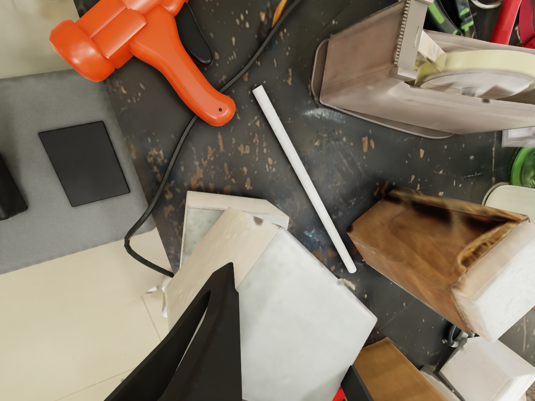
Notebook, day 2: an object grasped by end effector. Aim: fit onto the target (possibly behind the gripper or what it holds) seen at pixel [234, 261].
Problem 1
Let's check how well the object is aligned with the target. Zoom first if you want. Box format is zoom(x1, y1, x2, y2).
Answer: zoom(110, 91, 420, 401)
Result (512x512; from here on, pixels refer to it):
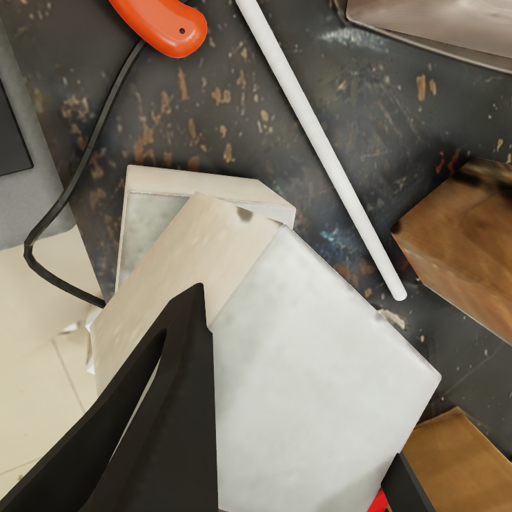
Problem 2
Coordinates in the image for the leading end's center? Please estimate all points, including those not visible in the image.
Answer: (215,304)
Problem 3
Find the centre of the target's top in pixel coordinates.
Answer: (206,281)
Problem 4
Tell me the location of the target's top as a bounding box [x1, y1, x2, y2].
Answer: [109, 192, 298, 361]
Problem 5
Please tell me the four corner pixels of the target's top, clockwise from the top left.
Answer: (126,192), (298,206), (270,354), (109,361)
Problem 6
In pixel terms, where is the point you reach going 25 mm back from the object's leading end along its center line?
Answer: (235,326)
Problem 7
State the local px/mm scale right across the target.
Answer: 2.1
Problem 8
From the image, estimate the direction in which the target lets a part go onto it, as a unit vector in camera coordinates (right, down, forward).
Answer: [-0.29, -0.23, 0.93]
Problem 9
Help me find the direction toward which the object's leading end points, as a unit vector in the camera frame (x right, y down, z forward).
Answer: [-0.42, -0.08, 0.90]
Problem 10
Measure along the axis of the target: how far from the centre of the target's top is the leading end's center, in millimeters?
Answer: 16.2 mm
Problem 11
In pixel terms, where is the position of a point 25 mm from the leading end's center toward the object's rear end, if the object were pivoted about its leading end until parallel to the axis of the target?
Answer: (227,336)
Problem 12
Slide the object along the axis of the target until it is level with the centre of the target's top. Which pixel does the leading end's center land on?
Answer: (209,287)
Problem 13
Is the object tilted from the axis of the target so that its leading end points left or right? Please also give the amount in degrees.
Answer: 10° left
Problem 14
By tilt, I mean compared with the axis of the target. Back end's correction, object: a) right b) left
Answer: b
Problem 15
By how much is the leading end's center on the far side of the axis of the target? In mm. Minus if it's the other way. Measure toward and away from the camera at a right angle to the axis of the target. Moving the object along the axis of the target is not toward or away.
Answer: 3.5
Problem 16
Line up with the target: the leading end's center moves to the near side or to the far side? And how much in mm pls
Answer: 3.5 mm to the near side
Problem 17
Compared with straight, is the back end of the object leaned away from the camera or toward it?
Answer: Toward the camera
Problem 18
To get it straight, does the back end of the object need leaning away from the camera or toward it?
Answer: Away from the camera
